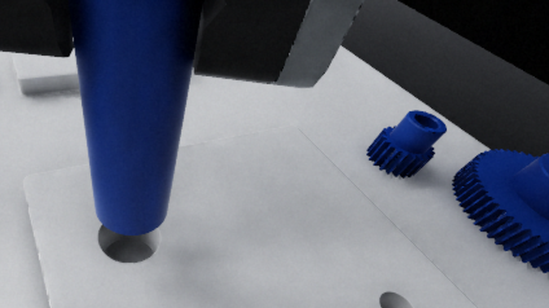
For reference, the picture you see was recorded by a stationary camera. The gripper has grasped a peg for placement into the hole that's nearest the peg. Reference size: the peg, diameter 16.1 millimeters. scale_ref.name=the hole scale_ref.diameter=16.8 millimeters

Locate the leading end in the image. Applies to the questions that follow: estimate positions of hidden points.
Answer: (131, 207)
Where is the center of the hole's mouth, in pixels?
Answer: (129, 236)
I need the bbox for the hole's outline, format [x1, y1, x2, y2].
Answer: [98, 212, 160, 263]
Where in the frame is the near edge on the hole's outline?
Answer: (128, 263)
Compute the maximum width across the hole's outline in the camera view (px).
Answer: 62
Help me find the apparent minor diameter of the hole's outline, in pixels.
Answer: 51
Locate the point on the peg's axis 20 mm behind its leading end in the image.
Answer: (133, 132)
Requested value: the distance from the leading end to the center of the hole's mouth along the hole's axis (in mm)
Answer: 16.1
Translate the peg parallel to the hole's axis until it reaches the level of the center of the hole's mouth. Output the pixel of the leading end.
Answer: (130, 246)
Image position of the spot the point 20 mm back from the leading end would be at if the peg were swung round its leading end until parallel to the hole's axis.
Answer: (134, 132)
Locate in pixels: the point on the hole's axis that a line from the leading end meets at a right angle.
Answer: (131, 196)
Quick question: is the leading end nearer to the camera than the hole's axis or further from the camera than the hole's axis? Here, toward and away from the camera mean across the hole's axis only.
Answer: Nearer
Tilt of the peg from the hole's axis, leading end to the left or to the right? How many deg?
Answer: 0°
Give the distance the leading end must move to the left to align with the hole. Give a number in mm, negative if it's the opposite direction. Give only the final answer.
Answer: 0.3
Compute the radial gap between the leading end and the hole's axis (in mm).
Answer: 3.3
